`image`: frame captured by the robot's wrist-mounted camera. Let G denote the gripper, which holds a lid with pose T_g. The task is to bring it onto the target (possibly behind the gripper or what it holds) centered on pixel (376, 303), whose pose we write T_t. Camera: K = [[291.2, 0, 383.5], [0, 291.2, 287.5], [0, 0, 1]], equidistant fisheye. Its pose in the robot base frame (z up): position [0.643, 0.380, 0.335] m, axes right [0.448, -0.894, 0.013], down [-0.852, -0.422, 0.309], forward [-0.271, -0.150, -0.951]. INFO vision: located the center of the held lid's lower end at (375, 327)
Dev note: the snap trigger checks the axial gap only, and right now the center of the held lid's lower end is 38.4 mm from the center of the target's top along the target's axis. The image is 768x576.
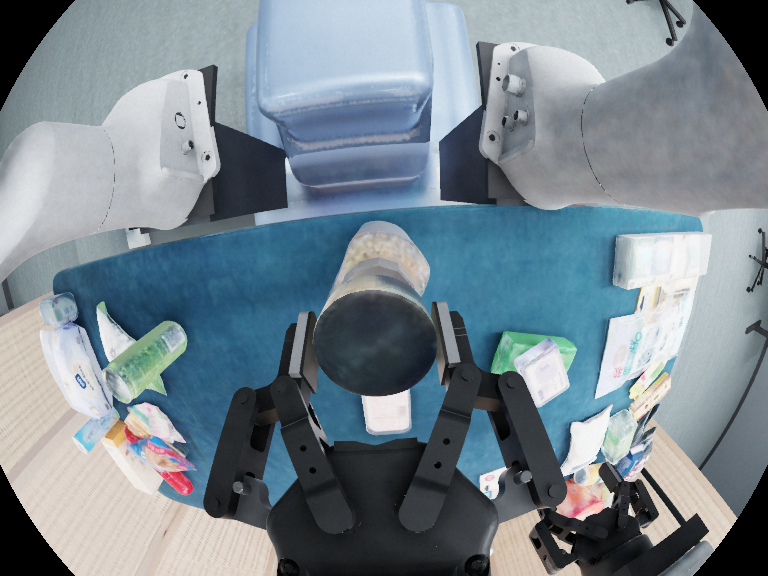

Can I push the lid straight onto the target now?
Yes. It's lined up and straight, so push it straight on.

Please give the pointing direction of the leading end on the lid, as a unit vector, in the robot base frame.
[0.00, 0.00, -1.00]

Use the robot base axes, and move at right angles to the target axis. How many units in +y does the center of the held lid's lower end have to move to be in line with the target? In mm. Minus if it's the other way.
-0.6

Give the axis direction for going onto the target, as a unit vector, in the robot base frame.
[0.00, 0.00, -1.00]

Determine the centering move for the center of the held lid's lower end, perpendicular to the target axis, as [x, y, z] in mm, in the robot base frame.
[-0.3, -0.6, 0.0]
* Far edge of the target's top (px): (375, 339)
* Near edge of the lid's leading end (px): (377, 274)
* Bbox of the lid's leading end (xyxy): [321, 274, 429, 372]
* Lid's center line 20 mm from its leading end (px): (374, 344)
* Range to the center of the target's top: 19.8 cm
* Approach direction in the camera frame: [-0.01, -0.31, 0.95]
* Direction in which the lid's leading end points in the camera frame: [-0.01, -0.31, 0.95]
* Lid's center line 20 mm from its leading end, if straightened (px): (374, 344)
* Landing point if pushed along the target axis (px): (376, 302)
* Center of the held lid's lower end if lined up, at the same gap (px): (376, 328)
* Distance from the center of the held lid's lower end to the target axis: 0.7 mm
